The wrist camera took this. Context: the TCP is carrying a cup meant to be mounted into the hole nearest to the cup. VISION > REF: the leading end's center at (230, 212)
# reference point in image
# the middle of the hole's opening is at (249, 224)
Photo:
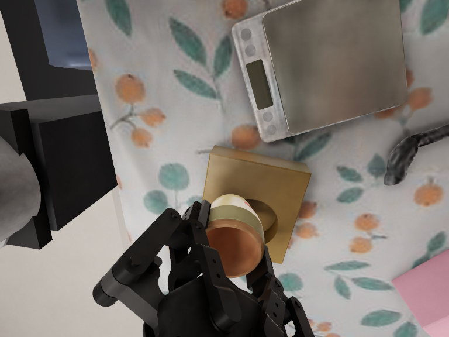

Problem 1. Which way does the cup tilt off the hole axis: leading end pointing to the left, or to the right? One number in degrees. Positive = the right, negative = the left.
-3

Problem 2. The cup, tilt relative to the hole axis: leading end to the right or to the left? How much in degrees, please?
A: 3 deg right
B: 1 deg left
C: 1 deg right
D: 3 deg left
D

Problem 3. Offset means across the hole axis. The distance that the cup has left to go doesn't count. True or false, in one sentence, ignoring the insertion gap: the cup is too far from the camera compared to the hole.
False, it is not too far from the camera.

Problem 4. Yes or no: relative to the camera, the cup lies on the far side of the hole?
No

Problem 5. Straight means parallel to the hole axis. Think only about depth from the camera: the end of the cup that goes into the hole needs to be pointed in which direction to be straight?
Away from the camera

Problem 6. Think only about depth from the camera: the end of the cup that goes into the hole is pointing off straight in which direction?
Toward the camera

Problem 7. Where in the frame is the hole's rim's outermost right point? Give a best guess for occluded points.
(277, 228)

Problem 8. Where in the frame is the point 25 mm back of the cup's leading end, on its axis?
(229, 228)

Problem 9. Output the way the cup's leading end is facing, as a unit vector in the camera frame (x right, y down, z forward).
[0.07, -0.38, 0.92]

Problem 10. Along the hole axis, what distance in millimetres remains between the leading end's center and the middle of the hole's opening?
5.2 mm

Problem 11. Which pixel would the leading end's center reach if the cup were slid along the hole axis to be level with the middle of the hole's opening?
(231, 209)
